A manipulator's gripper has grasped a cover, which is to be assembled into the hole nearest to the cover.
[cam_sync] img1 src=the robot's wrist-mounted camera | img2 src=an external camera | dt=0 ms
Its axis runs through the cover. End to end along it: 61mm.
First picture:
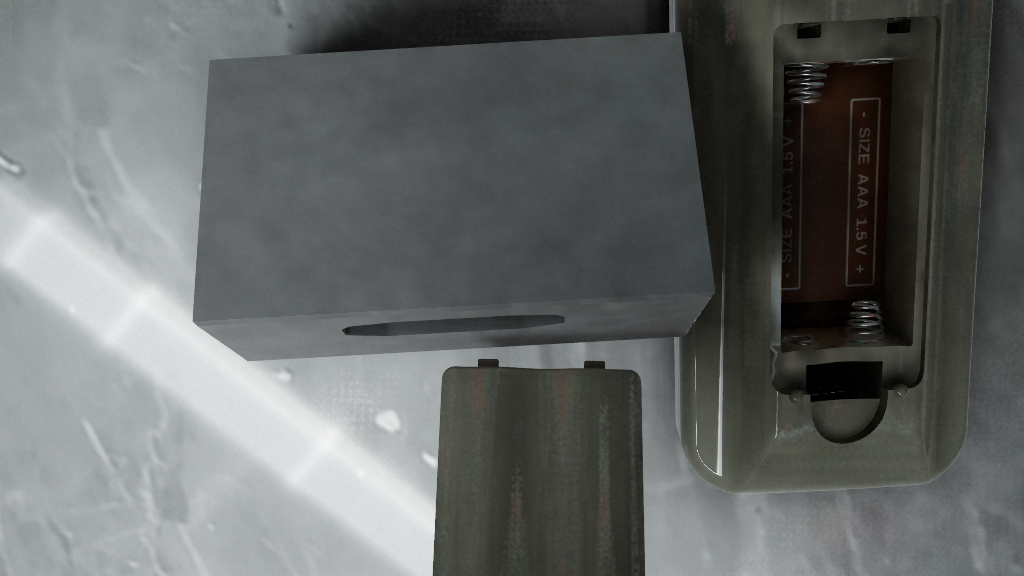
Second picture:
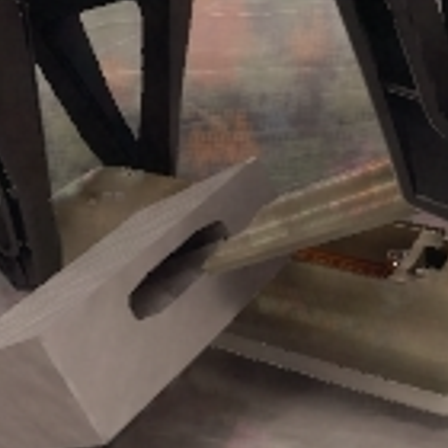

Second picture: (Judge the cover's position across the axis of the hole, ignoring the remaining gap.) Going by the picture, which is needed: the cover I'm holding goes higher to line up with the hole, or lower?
lower
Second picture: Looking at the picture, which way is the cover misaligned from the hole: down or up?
Up
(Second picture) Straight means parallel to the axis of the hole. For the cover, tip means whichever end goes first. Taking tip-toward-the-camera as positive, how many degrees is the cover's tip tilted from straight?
-4 degrees
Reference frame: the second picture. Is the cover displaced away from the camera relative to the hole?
Yes
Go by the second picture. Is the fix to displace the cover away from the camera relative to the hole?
No
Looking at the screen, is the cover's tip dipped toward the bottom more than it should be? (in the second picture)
No
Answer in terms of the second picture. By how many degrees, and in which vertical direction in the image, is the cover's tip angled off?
2° up
